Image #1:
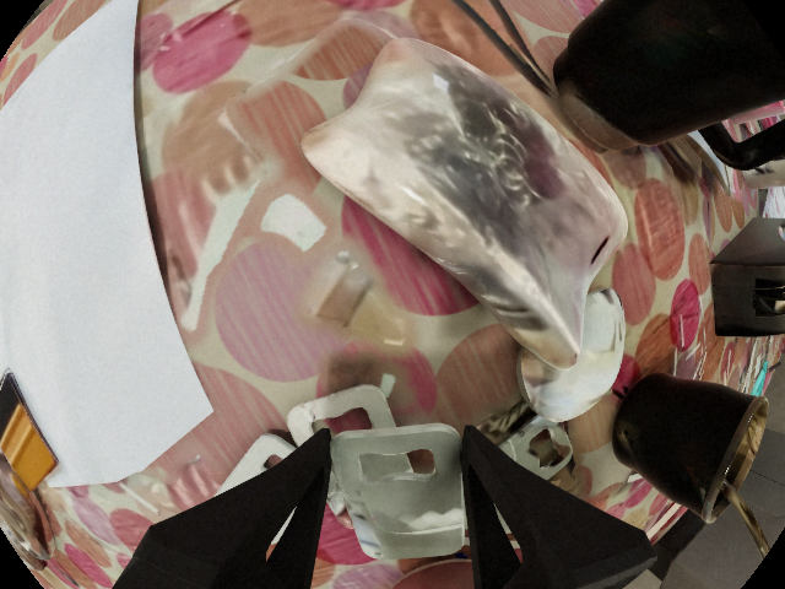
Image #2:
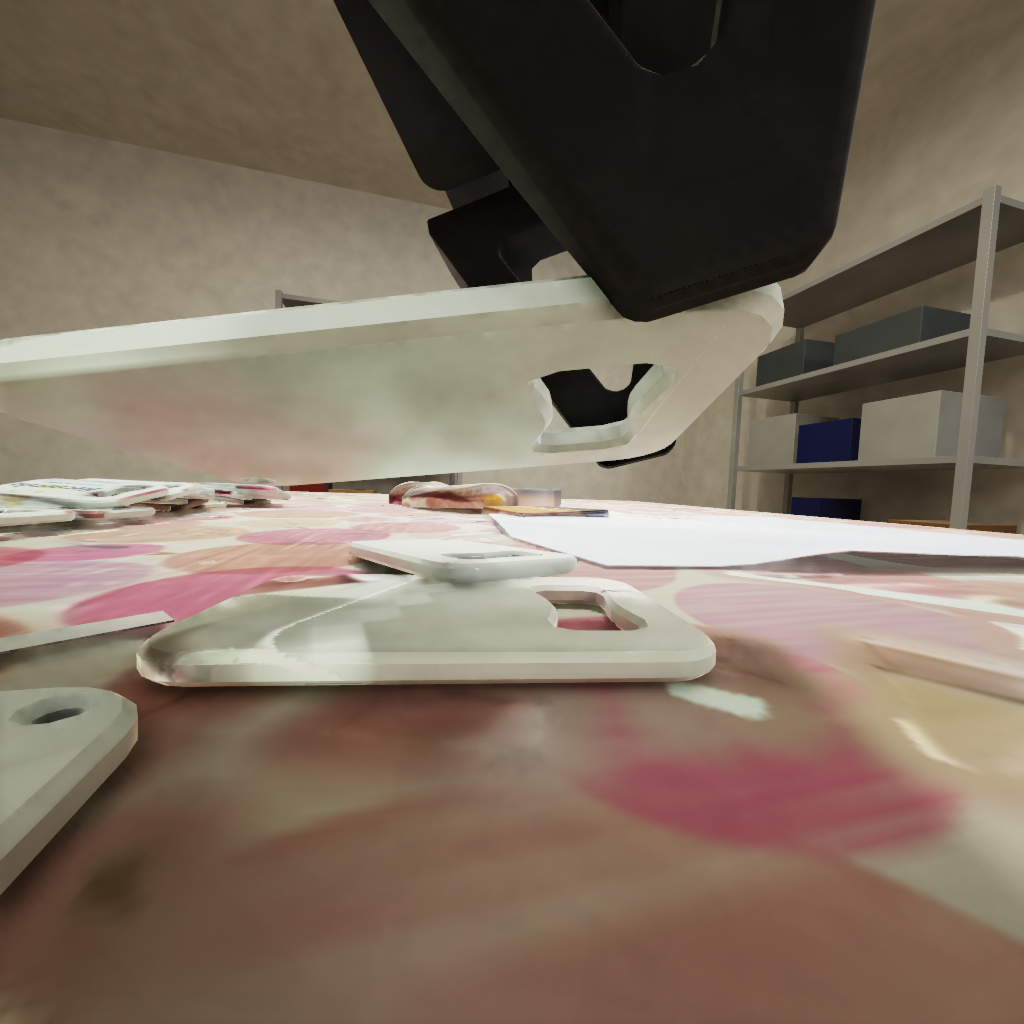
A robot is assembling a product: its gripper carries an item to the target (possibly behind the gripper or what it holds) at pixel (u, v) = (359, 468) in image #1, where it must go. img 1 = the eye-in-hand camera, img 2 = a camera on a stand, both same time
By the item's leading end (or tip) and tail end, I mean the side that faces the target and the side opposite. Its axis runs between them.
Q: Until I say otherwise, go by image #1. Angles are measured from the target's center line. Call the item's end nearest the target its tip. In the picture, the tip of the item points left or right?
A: right

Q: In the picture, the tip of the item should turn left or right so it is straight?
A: left

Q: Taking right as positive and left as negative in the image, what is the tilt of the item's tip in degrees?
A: 12°

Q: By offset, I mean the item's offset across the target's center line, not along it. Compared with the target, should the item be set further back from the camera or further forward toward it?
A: Further forward

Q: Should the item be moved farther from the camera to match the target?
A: No

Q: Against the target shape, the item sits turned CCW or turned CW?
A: CW

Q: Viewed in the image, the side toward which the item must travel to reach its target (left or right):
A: Left

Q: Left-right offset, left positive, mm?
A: -17.2 mm

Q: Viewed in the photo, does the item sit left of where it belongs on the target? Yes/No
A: No

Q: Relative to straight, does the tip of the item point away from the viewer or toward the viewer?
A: toward

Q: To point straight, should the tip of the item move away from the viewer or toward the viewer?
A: away
